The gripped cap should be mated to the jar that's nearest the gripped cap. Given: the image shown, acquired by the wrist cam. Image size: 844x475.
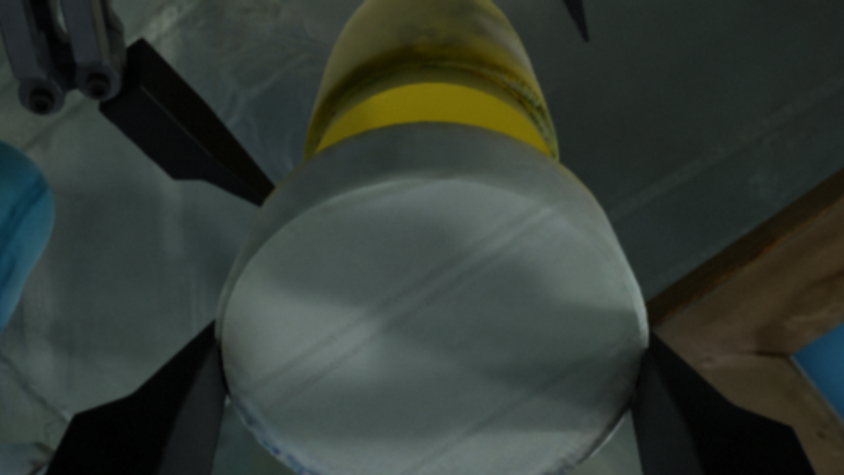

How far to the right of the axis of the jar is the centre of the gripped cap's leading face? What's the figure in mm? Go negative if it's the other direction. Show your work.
Leading end at [429, 298], jar at [430, 209]
Gap along the axis ≈ 59.0 mm
Pushed straight on, it lands at [427, 155]
Its miss has a component of 2.4 px left
Scale that way ≈ 4.88 px/mm
Offset = 2.4 / 4.88 = 0.5 mm
So: -0.5

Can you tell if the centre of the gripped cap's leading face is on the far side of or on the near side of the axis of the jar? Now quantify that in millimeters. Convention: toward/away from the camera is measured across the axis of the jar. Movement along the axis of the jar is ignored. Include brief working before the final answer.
Leading end at [429, 298], jar at [430, 209]
Gap along the axis ≈ 59.0 mm
Pushed straight on, it lands at [427, 155]
Its miss has a component of 53.8 px to the near side
Scale that way ≈ 4.54 px/mm
Offset = 53.8 / 4.54 = 11.9 mm
So: 11.9 mm to the near side

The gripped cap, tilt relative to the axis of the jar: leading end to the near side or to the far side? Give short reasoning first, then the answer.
Leading end at [429, 298]
10 mm back along its center line: [428, 337]
If it were straight, that would be at [429, 333]
The difference has a component of 4.8 px to the far side
At about 6.05 px/mm, that's 4.8 / 6.05 = 0.8 mm
Its rear end leans asin(0.8 / 10) = 5° that way, so its leading end points to the near side
So: near side

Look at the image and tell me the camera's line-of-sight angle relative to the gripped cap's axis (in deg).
34

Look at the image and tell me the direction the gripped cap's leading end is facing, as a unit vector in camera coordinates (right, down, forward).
[0.05, -0.56, 0.83]

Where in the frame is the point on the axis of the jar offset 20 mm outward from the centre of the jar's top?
[431, 252]

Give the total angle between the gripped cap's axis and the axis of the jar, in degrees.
5
